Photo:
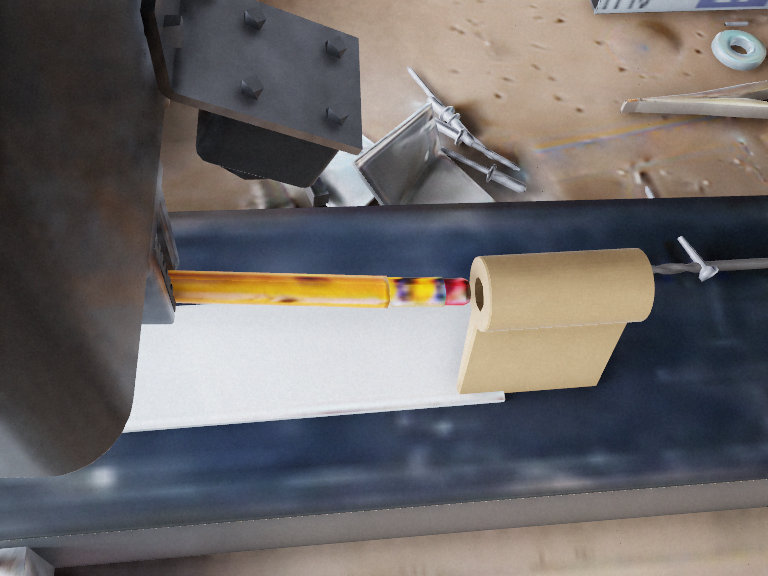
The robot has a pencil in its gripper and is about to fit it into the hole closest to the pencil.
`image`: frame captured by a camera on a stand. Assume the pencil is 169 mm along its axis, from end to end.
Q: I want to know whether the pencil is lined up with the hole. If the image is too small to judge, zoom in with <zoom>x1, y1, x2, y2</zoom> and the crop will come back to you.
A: <zoom>410, 220, 540, 350</zoom>
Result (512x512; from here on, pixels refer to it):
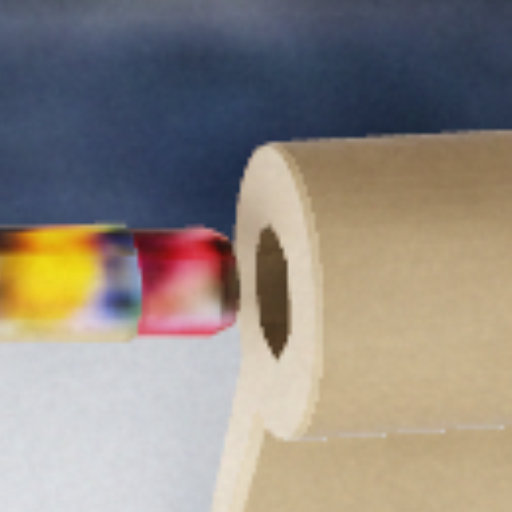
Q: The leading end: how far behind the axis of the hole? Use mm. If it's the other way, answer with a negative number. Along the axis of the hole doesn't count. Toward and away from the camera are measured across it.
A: 0.5
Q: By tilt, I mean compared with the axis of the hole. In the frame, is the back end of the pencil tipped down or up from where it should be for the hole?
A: up
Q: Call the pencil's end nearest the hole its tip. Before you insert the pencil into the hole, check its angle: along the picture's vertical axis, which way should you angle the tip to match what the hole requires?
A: Up
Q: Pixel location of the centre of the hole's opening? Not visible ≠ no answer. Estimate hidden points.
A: [272, 292]
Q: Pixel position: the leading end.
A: [230, 283]
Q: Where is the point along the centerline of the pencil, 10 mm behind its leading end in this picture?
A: [90, 281]
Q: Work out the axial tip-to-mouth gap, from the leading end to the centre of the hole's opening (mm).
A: 2.8
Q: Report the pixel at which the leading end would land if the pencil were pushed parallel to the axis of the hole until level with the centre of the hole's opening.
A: [270, 281]
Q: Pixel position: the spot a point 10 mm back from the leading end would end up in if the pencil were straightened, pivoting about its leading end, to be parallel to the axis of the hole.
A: [91, 292]
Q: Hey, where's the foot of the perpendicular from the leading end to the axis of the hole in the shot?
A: [233, 294]
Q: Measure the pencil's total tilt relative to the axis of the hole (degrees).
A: 4.2
